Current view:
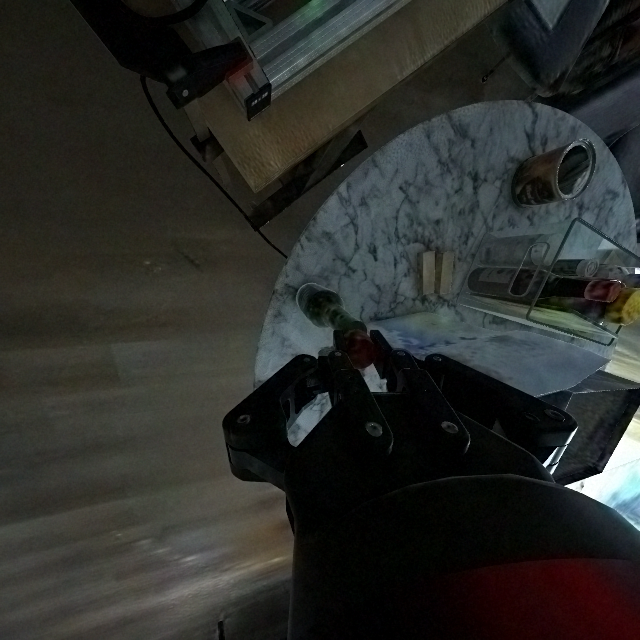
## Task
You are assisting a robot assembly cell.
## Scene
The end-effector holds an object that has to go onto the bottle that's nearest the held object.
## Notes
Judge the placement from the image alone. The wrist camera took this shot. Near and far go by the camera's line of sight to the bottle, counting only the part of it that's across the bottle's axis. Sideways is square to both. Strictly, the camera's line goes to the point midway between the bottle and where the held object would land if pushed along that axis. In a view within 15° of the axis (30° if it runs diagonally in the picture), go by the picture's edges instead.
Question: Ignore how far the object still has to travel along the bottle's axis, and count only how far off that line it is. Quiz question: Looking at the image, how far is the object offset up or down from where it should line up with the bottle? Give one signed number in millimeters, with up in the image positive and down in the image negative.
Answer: -7.0 mm

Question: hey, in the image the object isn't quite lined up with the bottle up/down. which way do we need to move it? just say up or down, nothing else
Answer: up

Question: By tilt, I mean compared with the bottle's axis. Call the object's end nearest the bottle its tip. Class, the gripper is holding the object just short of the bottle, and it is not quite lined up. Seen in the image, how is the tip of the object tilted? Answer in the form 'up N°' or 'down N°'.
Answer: up 12.1°

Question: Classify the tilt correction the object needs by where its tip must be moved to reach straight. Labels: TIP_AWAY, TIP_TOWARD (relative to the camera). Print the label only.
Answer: TIP_TOWARD
